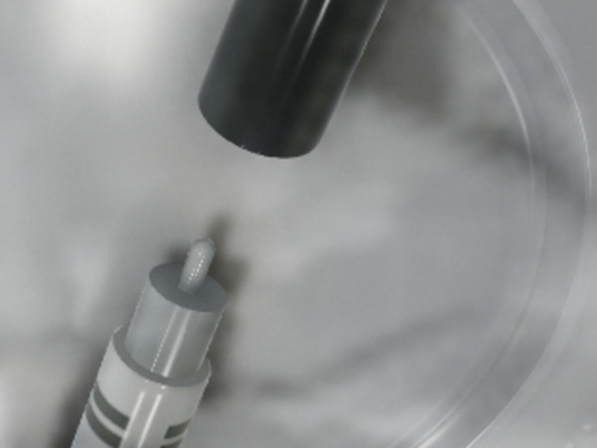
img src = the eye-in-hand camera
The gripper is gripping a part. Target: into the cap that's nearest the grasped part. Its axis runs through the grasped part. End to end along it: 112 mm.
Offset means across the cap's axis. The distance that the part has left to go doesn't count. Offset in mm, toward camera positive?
-6 mm

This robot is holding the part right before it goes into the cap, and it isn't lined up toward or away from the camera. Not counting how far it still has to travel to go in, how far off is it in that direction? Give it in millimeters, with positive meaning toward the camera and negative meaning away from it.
-6 mm

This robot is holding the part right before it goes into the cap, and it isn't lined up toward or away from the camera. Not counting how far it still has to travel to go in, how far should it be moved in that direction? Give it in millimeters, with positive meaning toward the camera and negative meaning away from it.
+6 mm

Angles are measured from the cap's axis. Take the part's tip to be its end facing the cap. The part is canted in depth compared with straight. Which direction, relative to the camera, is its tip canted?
Away from the camera

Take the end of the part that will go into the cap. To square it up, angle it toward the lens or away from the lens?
Toward the lens
